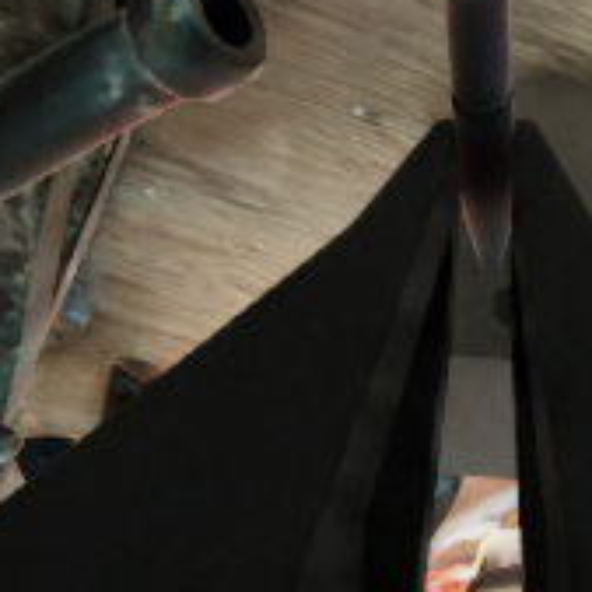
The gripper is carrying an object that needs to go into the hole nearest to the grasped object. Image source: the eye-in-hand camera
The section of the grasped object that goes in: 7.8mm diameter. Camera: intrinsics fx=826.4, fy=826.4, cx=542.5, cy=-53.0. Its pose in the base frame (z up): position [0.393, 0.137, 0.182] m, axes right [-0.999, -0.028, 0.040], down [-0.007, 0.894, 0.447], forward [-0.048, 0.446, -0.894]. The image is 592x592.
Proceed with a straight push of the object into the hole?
No. Tilt the object's tail end 20 degrees away from the viewer, pivoting on its leading end. Shift the object 4.3 mm to the right. Then push it straight in.
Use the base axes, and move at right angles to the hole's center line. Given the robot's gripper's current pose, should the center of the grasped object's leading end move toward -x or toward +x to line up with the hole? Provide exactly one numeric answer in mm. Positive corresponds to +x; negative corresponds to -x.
-4.3
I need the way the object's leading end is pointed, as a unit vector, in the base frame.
[-0.01, 0.94, -0.34]
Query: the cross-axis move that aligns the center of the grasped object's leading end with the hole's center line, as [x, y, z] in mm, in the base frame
[-4.3, 0.0, -0.2]
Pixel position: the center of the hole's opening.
(516, 304)
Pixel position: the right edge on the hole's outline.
(541, 304)
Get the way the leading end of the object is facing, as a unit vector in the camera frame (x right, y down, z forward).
[-0.02, 0.69, 0.72]
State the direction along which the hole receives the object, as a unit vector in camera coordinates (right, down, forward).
[-0.03, 0.89, 0.45]
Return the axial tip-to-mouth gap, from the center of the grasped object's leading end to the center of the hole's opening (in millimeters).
9.6 mm
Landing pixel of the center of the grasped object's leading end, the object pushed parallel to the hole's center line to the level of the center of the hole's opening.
(491, 305)
